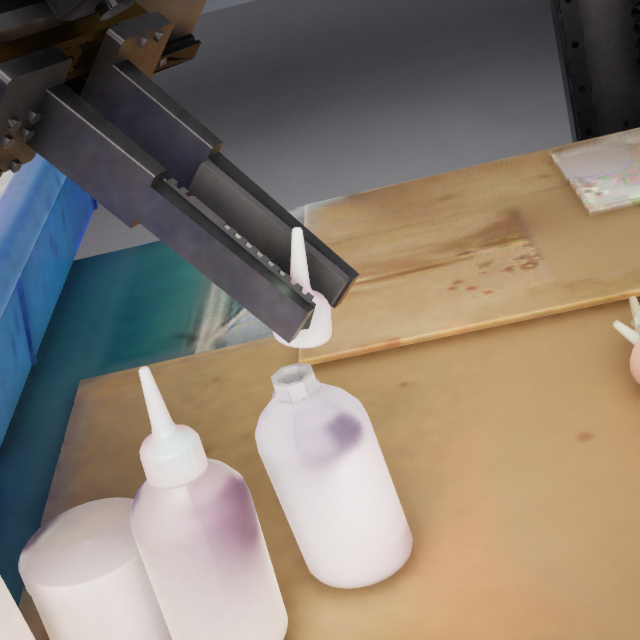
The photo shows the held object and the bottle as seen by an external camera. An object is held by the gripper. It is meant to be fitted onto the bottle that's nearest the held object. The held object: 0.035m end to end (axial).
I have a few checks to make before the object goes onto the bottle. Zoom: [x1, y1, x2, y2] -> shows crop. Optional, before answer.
[160, 120, 440, 400]
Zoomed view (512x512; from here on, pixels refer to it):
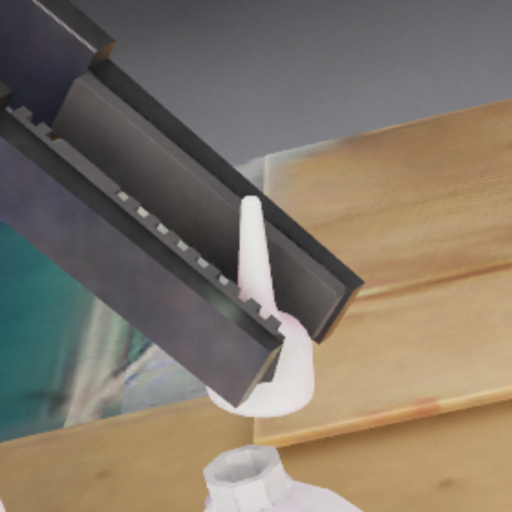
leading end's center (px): (261, 393)
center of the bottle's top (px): (241, 465)
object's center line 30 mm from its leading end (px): (254, 226)
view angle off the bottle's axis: 62 degrees
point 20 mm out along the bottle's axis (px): (209, 352)
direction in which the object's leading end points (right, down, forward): [0.03, 0.83, 0.56]
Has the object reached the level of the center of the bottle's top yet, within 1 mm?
no
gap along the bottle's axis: 8.7 mm
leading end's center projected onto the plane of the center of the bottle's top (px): (274, 440)
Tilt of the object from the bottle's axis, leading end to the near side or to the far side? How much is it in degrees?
far side, 9 degrees
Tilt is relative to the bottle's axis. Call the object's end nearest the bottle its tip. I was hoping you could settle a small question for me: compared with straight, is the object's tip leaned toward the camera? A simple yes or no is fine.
No
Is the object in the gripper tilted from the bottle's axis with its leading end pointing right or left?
left
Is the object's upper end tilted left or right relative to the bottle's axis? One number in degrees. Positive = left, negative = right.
-11
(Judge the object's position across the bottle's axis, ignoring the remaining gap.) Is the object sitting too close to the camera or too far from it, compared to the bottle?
Too far
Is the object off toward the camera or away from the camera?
away from the camera
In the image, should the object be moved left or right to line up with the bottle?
Left
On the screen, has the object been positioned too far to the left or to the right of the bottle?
It has been positioned too far to the right.
